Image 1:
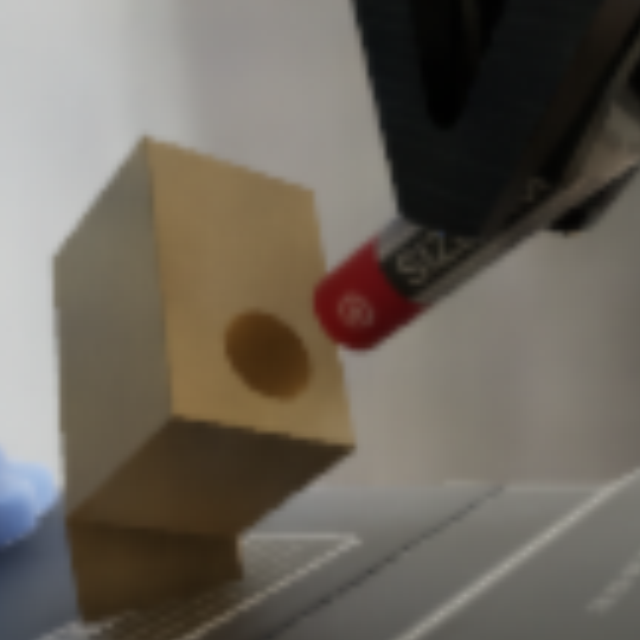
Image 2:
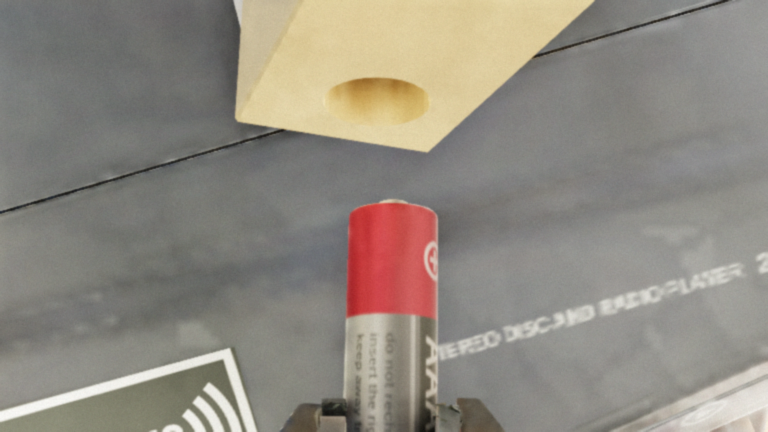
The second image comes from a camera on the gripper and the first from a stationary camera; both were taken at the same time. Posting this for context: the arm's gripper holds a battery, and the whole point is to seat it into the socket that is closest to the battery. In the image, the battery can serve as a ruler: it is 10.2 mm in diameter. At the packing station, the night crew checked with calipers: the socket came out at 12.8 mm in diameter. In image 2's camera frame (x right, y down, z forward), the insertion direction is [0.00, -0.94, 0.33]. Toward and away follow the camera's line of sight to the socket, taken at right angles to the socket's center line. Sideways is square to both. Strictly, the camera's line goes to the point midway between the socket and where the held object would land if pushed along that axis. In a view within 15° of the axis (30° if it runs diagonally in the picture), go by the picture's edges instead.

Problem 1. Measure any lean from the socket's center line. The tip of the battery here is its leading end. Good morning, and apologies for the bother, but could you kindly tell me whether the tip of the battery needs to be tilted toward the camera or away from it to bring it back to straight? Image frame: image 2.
Away

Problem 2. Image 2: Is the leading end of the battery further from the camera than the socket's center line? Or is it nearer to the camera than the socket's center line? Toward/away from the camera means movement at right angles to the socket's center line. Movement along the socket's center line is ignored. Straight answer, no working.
Further
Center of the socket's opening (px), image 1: (268, 354)
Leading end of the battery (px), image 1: (340, 319)
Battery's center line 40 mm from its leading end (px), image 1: (583, 133)
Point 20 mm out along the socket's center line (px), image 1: (360, 270)
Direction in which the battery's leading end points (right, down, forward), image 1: [-0.61, 0.37, 0.70]
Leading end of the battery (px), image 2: (393, 203)
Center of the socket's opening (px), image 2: (376, 103)
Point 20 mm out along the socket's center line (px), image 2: (375, 265)
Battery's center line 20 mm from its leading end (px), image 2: (390, 377)
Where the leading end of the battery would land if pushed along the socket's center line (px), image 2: (393, 110)
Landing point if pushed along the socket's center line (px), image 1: (287, 366)
